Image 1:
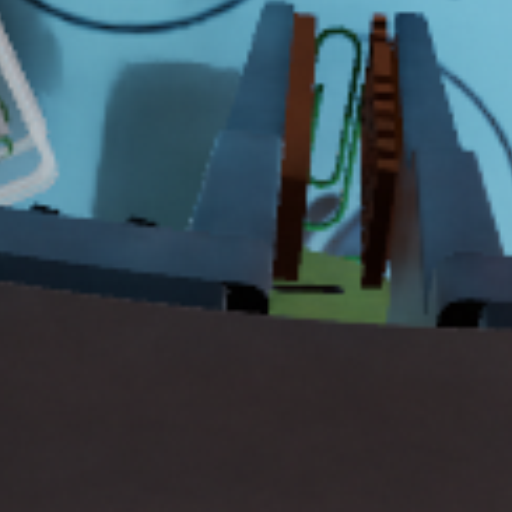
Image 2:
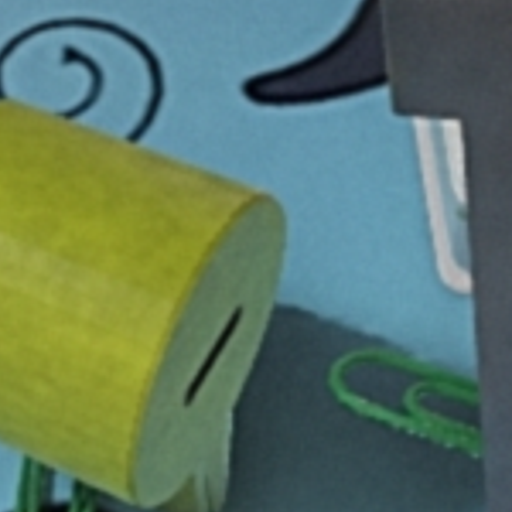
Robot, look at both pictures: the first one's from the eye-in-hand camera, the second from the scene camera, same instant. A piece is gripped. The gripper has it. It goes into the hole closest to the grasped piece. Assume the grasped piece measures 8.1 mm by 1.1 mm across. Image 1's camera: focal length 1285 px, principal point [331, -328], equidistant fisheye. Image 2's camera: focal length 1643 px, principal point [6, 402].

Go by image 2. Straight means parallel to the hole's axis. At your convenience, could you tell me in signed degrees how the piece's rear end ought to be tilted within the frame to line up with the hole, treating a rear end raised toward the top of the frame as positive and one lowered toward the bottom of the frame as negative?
-2°
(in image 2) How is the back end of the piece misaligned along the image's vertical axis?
Tilted up
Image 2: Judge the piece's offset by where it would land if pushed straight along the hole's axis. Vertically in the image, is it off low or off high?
High
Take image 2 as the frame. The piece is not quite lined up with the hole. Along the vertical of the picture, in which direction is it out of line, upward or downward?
Upward
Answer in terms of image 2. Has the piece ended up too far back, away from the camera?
No
